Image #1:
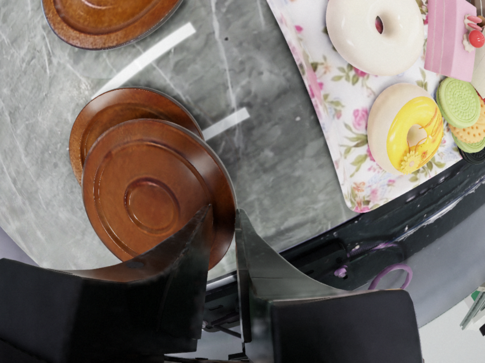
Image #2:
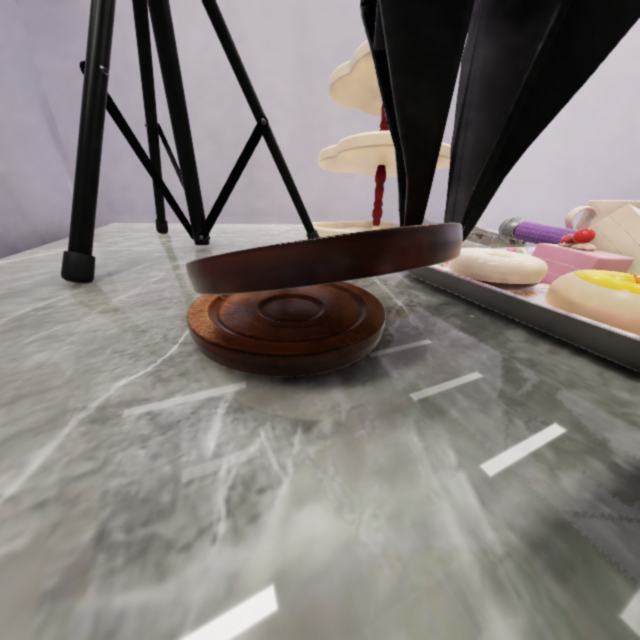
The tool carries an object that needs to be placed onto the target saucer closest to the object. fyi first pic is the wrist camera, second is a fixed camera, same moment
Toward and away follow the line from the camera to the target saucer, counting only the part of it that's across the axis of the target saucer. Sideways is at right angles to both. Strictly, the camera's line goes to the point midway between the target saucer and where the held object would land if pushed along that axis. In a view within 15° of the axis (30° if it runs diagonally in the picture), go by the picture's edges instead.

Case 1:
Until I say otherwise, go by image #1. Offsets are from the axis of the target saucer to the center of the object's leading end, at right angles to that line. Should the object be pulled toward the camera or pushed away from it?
pulled
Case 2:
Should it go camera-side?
Yes.
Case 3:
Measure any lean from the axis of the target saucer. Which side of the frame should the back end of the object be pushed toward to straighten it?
Right
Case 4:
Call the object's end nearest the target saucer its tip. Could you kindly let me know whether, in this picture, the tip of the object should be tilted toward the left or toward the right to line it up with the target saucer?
The tip should be tilted toward the left.
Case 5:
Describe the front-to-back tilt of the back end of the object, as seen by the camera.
Leaning toward the camera
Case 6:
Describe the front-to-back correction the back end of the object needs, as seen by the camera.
Leaning away from the camera
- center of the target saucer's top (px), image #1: (132, 164)
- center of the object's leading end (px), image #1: (154, 203)
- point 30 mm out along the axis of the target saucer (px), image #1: (118, 185)
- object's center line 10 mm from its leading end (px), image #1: (147, 209)
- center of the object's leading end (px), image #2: (323, 271)
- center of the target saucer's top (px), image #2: (291, 300)
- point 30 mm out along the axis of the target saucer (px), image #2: (290, 249)
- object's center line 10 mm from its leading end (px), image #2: (320, 249)
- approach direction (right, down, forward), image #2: [-0.05, 0.89, 0.46]
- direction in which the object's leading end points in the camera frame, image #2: [0.14, 0.96, 0.26]
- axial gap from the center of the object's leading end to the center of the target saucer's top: 24 mm
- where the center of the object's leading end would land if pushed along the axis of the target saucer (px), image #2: (321, 317)
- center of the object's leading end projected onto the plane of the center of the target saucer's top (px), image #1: (161, 184)
